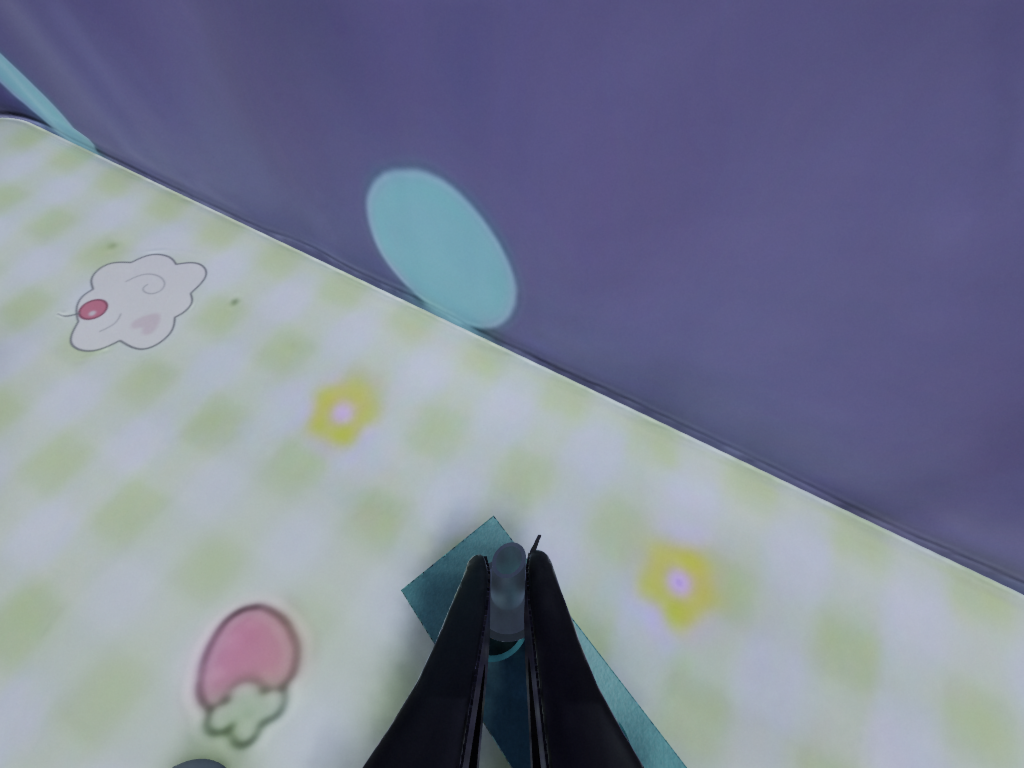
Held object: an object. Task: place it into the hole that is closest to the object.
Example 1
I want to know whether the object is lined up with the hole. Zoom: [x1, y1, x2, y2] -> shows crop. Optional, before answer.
[370, 480, 600, 710]
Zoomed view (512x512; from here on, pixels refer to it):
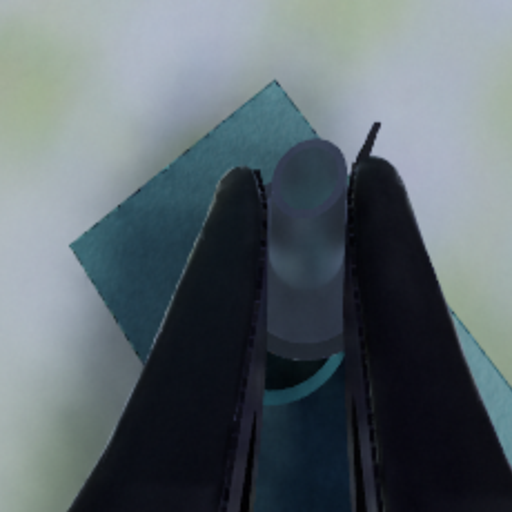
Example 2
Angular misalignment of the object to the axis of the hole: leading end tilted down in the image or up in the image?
Down
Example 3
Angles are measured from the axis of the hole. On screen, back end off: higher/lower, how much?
Higher, 5°
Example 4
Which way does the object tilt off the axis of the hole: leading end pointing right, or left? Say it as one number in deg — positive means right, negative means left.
+1
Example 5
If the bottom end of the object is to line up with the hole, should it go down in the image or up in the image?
Down
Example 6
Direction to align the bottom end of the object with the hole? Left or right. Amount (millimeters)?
4.4 mm left
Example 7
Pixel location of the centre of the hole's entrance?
(270, 303)
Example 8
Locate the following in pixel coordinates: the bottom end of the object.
(306, 263)
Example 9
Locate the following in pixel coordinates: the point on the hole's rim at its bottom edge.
(268, 405)
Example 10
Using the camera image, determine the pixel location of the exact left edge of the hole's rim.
(184, 303)
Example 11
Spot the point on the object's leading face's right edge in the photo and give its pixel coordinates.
(389, 263)
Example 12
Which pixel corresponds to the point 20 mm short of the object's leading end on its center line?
(306, 233)
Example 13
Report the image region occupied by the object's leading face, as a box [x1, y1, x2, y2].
[222, 175, 389, 360]
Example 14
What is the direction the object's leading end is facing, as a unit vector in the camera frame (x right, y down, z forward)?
[-0.01, 0.57, 0.82]
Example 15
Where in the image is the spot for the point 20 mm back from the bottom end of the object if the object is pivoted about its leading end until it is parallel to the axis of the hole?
(309, 253)
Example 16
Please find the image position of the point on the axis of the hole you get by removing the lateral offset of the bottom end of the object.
(269, 301)
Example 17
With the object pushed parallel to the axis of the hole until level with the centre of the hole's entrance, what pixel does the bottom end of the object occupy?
(303, 269)
